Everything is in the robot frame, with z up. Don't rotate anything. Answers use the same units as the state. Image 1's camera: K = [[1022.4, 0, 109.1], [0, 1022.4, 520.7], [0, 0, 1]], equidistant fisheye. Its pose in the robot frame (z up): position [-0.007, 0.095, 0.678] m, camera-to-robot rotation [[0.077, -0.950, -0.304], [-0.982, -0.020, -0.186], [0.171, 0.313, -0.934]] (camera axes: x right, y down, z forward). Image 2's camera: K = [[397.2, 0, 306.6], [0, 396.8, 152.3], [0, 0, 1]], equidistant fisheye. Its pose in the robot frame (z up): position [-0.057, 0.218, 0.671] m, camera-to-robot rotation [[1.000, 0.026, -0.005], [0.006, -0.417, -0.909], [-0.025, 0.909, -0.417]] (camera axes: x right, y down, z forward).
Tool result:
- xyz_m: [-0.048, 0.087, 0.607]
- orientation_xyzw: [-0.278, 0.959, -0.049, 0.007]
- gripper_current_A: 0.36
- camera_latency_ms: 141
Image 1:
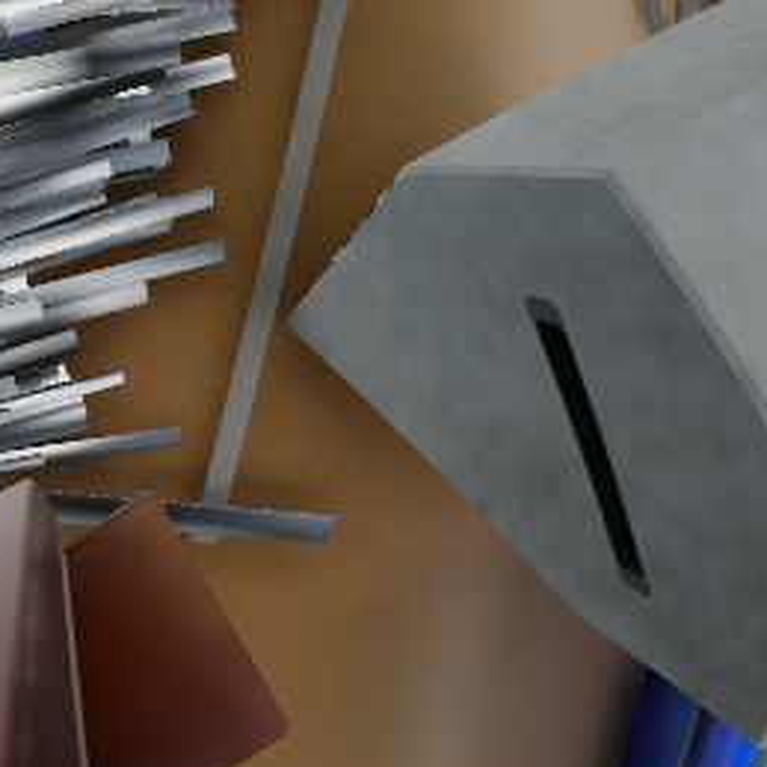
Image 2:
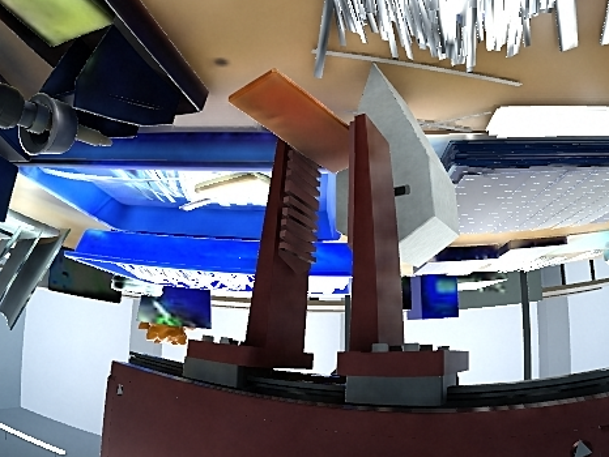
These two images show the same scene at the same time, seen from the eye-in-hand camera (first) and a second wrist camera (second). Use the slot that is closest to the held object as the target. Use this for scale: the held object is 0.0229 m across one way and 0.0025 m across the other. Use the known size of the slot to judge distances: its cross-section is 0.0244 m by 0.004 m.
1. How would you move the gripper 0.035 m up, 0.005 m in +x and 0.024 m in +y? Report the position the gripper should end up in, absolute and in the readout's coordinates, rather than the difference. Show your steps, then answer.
Now at [-0.048, 0.087, 0.607]
Move by [0.005, 0.024, 0.035]
x: -0.048 + 0.005 = -0.043
y: 0.087 + 0.024 = 0.111
z: 0.607 + 0.035 = 0.642
Final answer: [-0.043, 0.111, 0.642]
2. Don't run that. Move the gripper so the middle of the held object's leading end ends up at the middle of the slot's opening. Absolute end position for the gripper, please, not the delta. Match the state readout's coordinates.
[-0.033, 0.058, 0.611]
